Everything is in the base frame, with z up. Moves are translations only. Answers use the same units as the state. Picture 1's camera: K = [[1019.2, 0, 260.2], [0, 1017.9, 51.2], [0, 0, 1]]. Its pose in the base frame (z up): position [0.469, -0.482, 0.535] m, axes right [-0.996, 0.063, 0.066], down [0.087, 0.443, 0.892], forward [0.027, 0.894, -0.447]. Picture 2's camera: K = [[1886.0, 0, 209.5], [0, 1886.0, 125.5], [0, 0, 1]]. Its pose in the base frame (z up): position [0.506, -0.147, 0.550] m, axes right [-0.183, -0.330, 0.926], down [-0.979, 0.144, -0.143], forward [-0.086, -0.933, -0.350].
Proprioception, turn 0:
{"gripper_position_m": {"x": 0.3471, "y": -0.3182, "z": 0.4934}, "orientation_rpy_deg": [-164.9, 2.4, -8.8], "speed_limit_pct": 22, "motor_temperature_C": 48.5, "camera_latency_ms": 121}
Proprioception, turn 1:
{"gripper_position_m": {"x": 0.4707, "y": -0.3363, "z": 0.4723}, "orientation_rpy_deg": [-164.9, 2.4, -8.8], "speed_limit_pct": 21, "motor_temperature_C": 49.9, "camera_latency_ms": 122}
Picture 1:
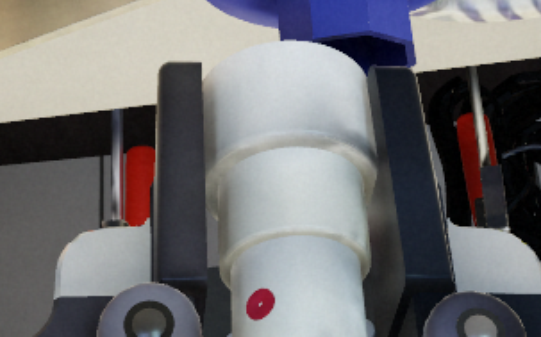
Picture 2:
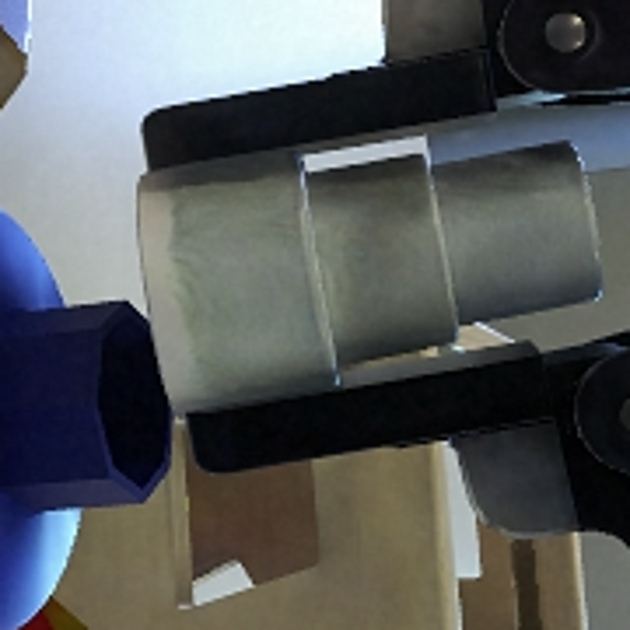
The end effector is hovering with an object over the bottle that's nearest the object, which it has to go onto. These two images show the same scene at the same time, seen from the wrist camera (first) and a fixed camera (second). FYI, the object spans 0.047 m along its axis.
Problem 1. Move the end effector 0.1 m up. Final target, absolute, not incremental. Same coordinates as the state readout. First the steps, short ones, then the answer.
Now at {"x": 0.4707, "y": -0.3363, "z": 0.4723}
Move by {"x": 0.0000, "y": 0.0000, "z": 0.1000}
x: 0.4707 + 0.0000 = 0.4707
y: -0.3363 + 0.0000 = -0.3363
z: 0.4723 + 0.1000 = 0.5723
=> {"x": 0.4707, "y": -0.3363, "z": 0.5723}
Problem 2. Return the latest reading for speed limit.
21%
